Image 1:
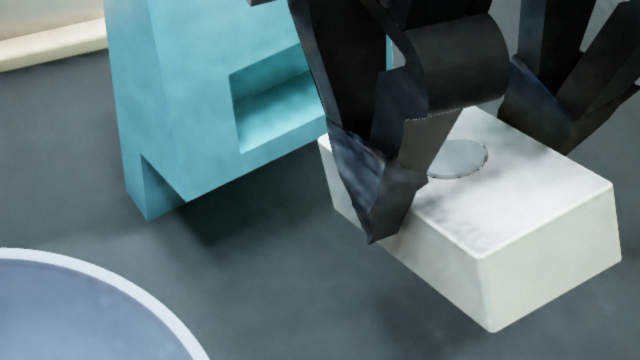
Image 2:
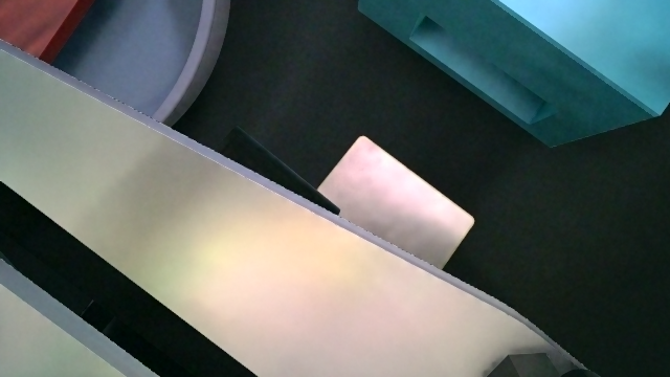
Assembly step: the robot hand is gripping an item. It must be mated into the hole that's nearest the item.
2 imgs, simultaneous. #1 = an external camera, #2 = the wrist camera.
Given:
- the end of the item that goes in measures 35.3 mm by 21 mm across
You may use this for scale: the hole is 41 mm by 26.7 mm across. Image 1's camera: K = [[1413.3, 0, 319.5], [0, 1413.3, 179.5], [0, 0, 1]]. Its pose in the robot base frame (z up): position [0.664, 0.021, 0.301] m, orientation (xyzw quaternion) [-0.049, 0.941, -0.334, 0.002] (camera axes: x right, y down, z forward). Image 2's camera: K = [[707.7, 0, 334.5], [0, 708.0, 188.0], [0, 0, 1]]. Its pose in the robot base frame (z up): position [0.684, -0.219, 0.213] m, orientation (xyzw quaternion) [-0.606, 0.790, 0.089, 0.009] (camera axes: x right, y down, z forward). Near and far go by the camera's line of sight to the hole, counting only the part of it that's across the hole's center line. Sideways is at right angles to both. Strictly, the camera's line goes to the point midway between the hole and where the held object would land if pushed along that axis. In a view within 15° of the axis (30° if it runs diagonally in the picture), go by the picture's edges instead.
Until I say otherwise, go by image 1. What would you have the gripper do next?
Tilt the item's tail end 4° down in the image and 10° farther from the camera, pivoting on its leading end. Shift the item 2.3 mm down in the image. Then slide it straight in.
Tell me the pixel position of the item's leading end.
[381, 144]
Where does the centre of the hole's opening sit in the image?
[299, 85]
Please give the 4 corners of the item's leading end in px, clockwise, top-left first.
[314, 137], [431, 80], [444, 149], [331, 207]
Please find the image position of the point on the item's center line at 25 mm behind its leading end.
[437, 181]
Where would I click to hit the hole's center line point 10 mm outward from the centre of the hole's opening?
[320, 103]
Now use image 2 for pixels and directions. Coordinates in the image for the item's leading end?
[411, 184]
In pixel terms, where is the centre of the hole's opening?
[478, 72]
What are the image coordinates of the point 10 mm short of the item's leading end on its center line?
[388, 214]
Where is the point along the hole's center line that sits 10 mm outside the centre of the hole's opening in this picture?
[456, 103]
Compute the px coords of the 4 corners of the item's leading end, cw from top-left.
[362, 131], [477, 219], [455, 231], [353, 153]
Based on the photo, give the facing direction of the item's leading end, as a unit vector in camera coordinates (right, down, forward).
[0.61, -0.77, 0.21]
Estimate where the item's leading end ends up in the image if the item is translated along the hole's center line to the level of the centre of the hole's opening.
[487, 78]
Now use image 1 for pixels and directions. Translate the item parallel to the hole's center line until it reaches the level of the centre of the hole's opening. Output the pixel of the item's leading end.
[308, 81]
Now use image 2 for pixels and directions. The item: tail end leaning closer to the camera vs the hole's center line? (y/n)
yes
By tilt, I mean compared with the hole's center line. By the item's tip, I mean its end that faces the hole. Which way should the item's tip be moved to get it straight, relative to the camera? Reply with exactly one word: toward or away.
toward
